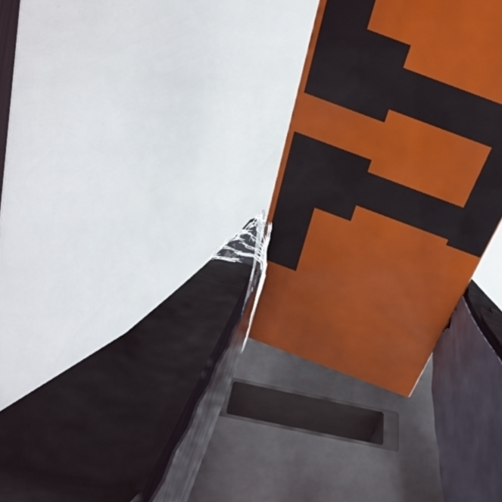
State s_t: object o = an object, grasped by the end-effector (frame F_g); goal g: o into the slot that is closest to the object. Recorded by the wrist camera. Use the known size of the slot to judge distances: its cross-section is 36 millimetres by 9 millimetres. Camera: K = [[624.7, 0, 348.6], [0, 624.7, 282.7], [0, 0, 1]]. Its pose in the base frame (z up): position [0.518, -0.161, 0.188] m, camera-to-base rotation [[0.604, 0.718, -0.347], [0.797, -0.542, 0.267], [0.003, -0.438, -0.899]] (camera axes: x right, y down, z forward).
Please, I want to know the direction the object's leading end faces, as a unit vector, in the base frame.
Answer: [0.16, -0.46, -0.87]

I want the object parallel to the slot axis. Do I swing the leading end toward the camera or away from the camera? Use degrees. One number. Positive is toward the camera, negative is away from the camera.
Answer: -4.6

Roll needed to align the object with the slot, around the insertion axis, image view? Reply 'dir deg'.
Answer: ccw 10.9

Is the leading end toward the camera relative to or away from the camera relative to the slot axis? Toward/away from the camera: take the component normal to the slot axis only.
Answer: toward

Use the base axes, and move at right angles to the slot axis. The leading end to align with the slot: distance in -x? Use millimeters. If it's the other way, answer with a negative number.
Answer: 3

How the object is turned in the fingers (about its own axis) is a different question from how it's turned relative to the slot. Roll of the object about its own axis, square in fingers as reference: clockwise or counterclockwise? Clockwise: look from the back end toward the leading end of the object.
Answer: clockwise

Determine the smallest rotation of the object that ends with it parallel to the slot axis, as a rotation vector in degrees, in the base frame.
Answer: [4, 3, -1]

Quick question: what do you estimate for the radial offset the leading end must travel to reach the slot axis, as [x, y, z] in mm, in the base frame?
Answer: [-2.9, 4.5, -2.4]
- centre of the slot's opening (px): (307, 412)
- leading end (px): (328, 354)
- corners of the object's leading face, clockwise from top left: (251, 312), (413, 373), (408, 399), (238, 335)
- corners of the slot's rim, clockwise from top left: (233, 380), (383, 412), (383, 445), (225, 413)
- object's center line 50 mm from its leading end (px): (417, 117)
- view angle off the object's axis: 45.9°
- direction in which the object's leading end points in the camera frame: [-0.27, 0.75, 0.61]
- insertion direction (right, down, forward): [-0.26, 0.70, 0.67]
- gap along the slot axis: 28 mm
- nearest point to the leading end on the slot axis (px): (337, 334)
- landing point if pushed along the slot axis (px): (298, 432)
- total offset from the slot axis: 6 mm
